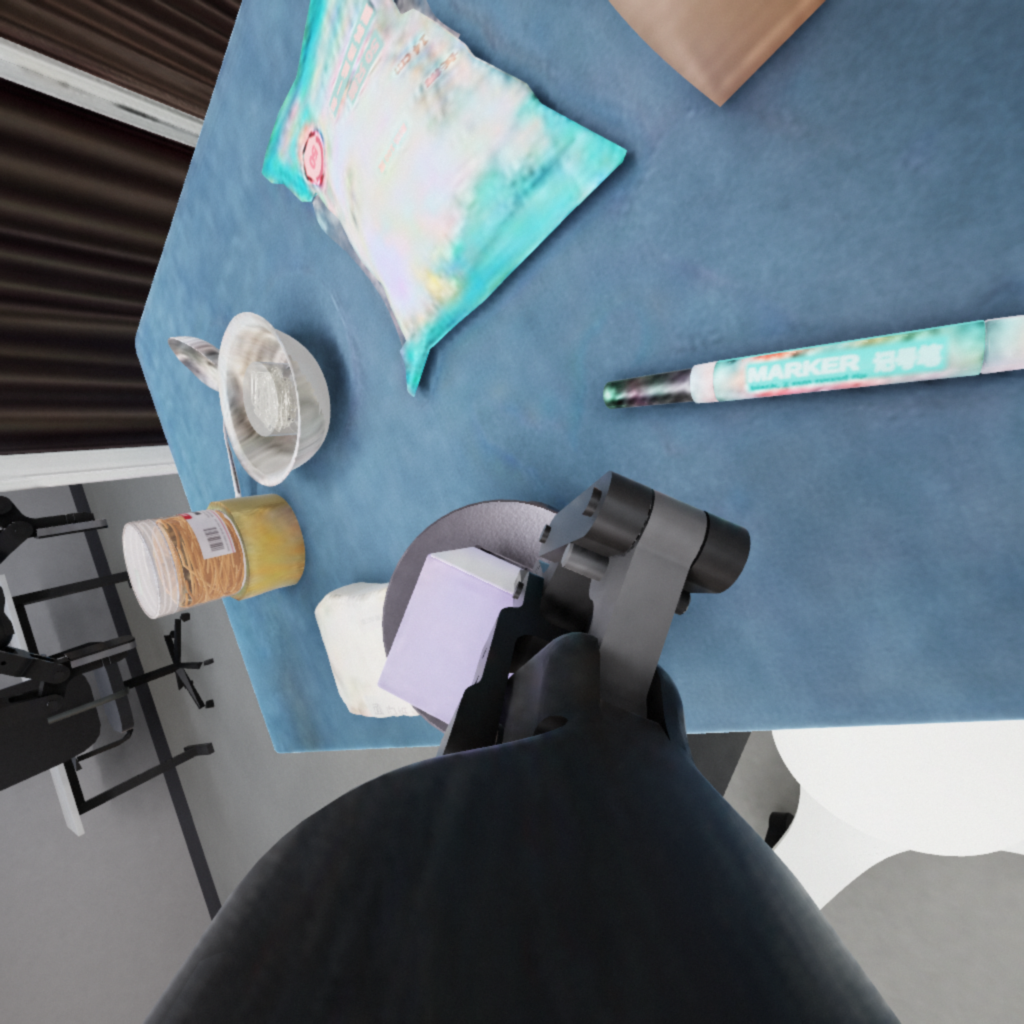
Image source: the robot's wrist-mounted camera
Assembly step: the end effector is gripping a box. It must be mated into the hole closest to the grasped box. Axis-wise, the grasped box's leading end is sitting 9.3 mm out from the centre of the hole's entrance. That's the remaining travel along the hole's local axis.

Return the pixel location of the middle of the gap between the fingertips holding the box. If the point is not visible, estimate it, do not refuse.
(515, 656)

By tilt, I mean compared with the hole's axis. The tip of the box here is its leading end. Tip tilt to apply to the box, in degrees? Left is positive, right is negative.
+11°

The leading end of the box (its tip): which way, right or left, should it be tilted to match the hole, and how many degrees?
Left, 11°

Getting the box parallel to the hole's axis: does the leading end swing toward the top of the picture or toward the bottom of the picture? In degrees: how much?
Down, 8°

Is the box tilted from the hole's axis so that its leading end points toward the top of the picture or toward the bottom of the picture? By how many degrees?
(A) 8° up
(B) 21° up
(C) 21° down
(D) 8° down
A

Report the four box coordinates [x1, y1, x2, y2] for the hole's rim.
[427, 543, 577, 698]

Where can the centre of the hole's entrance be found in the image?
(502, 619)

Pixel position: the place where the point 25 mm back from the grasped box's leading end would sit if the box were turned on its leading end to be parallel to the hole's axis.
(496, 626)

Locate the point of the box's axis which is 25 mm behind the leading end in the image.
(484, 635)

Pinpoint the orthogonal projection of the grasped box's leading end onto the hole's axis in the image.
(501, 620)

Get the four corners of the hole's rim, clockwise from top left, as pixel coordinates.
(475, 543), (577, 589), (531, 698), (427, 649)

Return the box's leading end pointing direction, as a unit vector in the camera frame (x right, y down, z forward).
[0.23, 0.02, 0.97]

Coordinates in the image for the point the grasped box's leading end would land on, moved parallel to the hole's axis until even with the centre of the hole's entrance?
(501, 620)

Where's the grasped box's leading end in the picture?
(500, 622)
